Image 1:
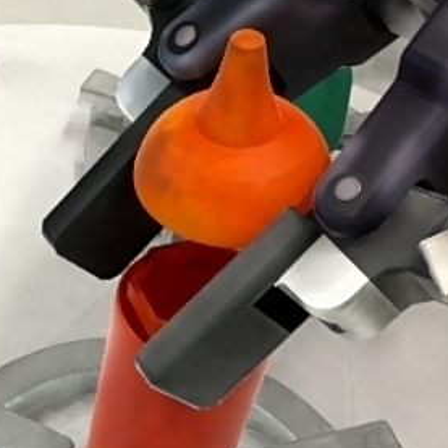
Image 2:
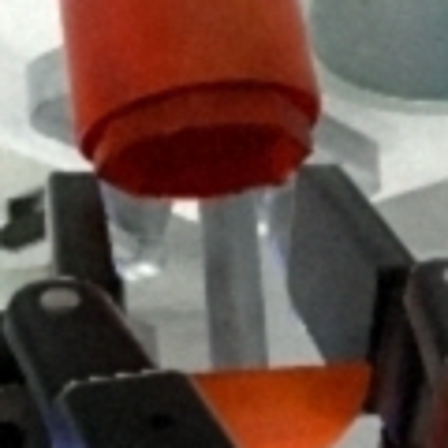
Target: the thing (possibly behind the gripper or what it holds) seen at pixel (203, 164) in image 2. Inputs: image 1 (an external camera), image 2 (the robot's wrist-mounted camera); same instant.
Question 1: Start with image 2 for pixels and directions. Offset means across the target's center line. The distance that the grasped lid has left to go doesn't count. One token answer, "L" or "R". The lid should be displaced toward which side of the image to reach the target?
L
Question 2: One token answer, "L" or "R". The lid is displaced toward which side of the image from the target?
R
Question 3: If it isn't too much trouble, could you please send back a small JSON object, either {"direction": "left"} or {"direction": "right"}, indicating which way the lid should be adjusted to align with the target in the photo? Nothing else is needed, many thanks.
{"direction": "left"}
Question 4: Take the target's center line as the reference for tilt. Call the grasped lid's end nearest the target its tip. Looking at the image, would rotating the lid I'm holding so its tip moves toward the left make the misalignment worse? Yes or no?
No
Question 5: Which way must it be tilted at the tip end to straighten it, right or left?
left
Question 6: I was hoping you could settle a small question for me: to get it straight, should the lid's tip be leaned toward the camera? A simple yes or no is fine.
No
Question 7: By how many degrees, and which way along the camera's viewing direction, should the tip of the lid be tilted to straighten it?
8° away from the camera
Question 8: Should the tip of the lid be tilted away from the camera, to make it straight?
Yes
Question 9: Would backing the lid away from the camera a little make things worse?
Yes
